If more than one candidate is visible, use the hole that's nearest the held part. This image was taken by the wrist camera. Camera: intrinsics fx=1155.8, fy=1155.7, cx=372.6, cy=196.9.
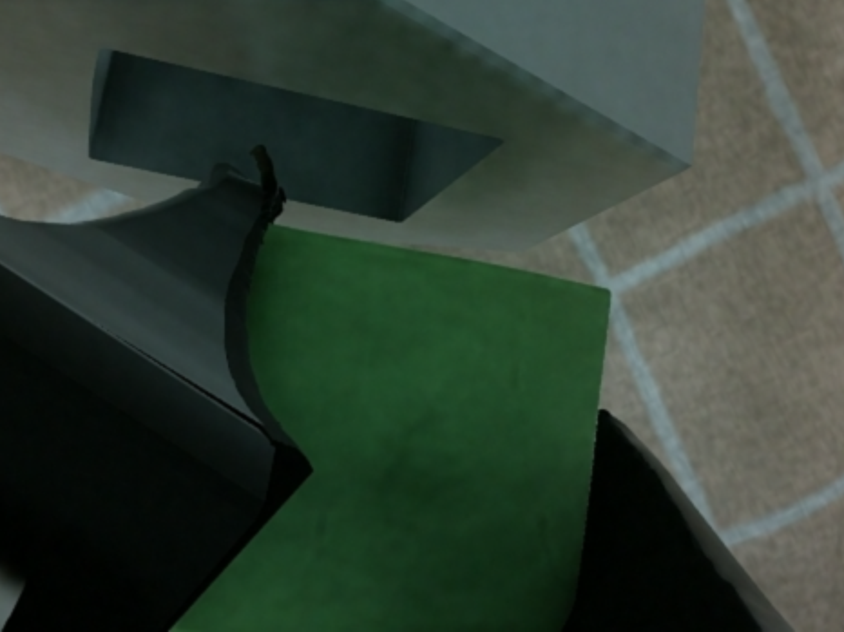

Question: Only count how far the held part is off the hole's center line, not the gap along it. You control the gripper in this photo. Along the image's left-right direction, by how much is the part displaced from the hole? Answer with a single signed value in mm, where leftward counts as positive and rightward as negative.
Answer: -12 mm
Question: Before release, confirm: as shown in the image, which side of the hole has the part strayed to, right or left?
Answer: Right
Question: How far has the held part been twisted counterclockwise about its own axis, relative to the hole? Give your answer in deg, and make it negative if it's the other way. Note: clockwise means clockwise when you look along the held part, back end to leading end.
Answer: -3.4
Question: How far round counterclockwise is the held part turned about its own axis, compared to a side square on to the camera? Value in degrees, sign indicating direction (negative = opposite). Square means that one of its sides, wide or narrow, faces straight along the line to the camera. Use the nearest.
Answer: -16.1
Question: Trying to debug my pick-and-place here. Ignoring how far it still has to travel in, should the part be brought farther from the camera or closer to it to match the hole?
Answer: Closer
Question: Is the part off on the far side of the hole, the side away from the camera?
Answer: Yes
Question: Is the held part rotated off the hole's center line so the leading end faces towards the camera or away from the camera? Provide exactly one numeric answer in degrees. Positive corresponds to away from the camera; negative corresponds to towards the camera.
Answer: -4.6
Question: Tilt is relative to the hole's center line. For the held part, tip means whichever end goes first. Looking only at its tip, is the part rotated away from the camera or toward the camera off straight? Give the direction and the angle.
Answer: Toward the camera, 4.6°
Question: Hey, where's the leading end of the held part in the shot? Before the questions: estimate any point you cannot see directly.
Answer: [378, 261]
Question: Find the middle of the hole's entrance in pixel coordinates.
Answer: [273, 149]
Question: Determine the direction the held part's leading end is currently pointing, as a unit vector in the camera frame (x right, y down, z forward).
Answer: [0.15, -0.97, 0.19]
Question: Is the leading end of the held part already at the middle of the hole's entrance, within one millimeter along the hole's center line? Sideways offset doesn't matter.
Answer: No
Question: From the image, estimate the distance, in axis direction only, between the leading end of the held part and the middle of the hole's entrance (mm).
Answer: 9 mm
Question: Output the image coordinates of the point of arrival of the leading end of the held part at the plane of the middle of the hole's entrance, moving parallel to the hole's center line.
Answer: [391, 174]
